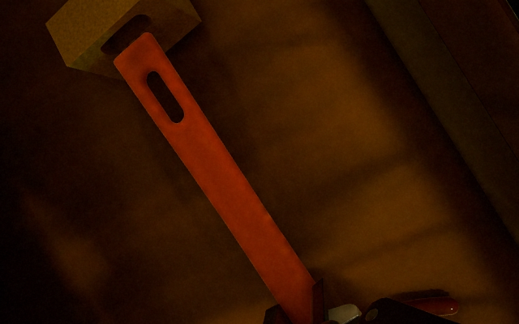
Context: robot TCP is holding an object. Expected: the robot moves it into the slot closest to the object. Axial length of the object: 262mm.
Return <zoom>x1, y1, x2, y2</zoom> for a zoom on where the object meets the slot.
<zoom>0, 0, 270, 270</zoom>
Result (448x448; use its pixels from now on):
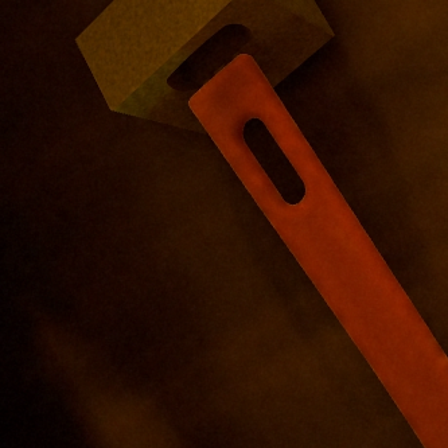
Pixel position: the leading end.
(216, 76)
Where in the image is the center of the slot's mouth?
(208, 58)
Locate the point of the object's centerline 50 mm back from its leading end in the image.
(319, 231)
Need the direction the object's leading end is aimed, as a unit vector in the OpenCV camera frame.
[-0.55, -0.83, 0.01]
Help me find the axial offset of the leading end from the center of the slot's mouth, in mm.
10.3 mm
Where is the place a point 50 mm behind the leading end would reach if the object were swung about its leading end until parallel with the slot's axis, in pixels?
(301, 232)
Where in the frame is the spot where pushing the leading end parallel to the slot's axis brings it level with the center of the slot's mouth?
(199, 45)
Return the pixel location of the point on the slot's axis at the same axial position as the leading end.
(225, 87)
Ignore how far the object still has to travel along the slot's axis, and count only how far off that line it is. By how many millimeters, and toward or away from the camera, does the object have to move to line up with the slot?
7.1 mm away from the camera.
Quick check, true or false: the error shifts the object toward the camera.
True
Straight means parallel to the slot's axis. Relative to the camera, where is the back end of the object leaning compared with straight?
Away from the camera
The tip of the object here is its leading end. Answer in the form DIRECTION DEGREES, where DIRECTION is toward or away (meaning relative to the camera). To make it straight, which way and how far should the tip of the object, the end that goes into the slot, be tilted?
away 10.4
